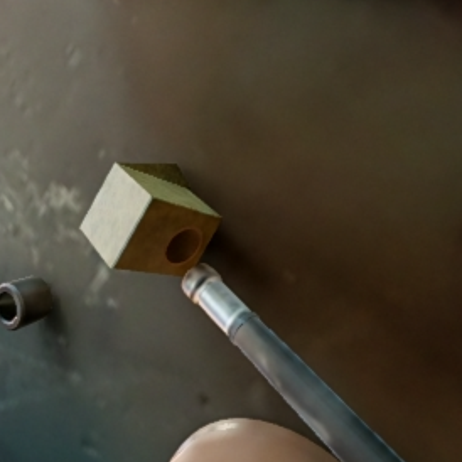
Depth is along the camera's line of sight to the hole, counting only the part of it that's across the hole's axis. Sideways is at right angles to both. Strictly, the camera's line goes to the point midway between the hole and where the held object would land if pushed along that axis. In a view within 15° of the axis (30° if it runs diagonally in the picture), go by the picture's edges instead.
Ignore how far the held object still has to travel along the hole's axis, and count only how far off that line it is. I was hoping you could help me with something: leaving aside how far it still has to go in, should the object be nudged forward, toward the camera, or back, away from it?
forward
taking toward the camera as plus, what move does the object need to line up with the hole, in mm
+6 mm
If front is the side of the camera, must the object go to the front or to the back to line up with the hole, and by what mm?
To the front, 6 mm.
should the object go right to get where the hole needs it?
yes
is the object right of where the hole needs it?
no
